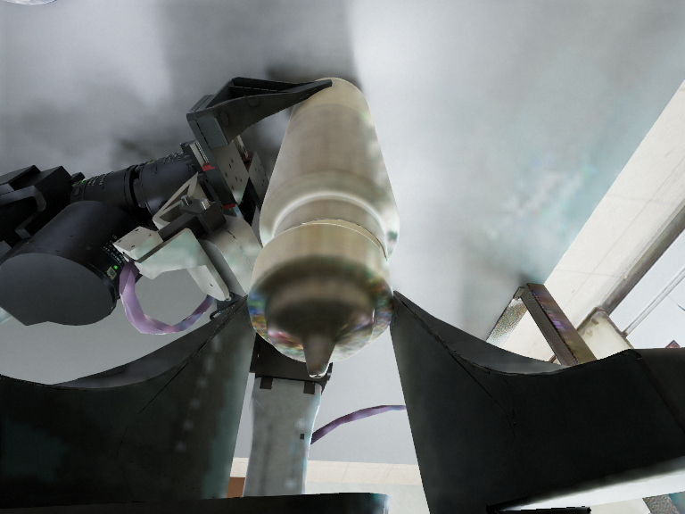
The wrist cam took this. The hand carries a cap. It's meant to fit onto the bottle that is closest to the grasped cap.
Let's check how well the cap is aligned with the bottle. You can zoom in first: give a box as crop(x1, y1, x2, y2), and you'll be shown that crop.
crop(200, 210, 430, 440)
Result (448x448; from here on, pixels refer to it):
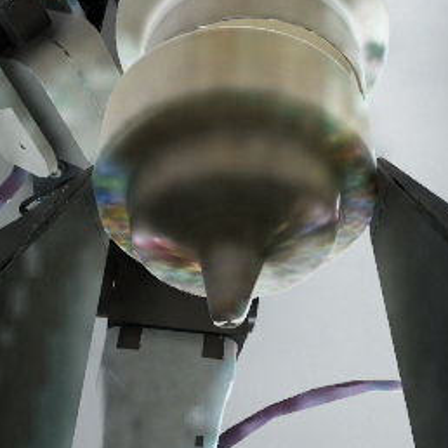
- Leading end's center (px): [237, 134]
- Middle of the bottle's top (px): [252, 112]
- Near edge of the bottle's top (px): [255, 13]
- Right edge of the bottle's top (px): [367, 115]
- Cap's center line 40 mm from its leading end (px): [236, 284]
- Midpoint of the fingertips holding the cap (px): [236, 155]
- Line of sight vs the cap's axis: 42°
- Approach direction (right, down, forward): [-0.02, -0.62, 0.78]
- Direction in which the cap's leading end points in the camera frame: [-0.04, -0.63, 0.78]
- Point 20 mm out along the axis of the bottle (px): [251, 174]
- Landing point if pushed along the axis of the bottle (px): [238, 120]
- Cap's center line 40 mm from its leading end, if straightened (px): [231, 283]
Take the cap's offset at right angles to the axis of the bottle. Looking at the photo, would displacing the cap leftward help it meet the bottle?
No
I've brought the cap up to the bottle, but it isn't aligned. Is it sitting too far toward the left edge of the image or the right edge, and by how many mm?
The left edge, 3 mm
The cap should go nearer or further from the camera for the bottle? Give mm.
Nearer, 3 mm.
